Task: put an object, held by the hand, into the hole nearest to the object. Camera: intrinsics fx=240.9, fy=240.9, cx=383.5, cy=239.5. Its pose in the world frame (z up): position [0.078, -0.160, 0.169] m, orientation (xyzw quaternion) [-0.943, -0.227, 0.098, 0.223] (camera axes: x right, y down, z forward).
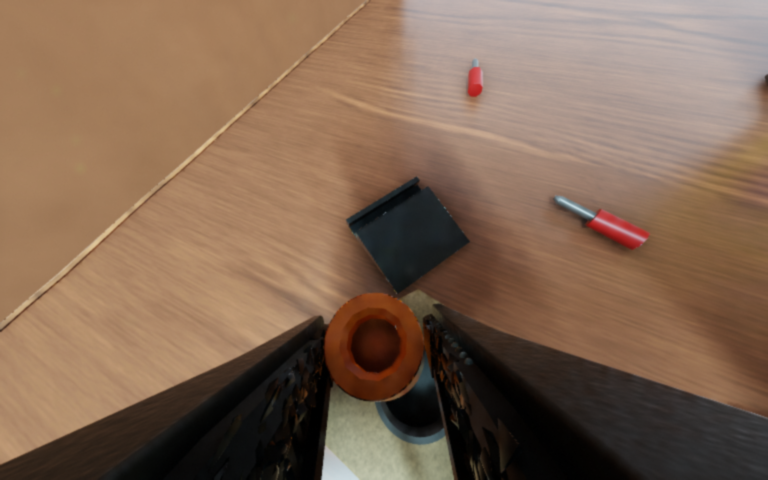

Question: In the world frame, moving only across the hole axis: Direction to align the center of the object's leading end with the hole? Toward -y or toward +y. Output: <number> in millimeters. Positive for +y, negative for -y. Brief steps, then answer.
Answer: Move to the right ≈ 12.2 mm, along [0.88, 0.47, 0.00]
Move toward the bottom of the picture ≈ 12.8 mm, along [0.47, -0.88, 0.00]
y: 12.2 × 0.47 + 12.8 × -0.88 = -5.5 mm
Answer: -5.5
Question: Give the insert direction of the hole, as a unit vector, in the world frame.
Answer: [0.00, 0.00, -1.00]
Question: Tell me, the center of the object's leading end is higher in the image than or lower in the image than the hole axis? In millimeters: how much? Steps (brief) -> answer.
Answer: Leading end at [382, 350], hole at [417, 388]
Gap along the axis ≈ 21.3 mm
Pushed straight in, it lands at [386, 353]
Its miss has a component of 35.1 px toward the top of the picture
Scale that way ≈ 2.74 px/mm
Offset = 35.1 / 2.74 = 12.8 mm
Answer: 12.8 mm higher
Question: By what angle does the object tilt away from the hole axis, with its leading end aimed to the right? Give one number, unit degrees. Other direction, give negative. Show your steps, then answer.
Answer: Leading end at [382, 350]
20 mm back along its center line: [376, 344]
If it were straight, that would be at [375, 345]
The difference has a component of 0.8 px to the right
At about 3.57 px/mm, that's 0.8 / 3.57 = 0.2 mm
Its back end leans asin(0.2 / 20) = 1° that way, so its leading end points to the left
Answer: -1
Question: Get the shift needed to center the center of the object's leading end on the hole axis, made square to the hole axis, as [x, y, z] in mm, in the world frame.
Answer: [16.8, -5.5, 0.0]
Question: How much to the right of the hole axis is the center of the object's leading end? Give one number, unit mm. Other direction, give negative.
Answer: -12.2
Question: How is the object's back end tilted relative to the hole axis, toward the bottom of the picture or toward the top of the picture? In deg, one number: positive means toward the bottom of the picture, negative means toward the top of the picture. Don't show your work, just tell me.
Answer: -1
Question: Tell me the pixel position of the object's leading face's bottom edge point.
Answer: [381, 401]
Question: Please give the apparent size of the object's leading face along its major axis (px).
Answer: 94
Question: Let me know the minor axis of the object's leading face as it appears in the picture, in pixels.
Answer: 85
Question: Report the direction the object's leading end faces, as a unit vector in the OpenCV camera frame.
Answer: [0.07, 0.48, 0.88]
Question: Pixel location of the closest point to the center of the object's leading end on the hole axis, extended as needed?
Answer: [419, 393]
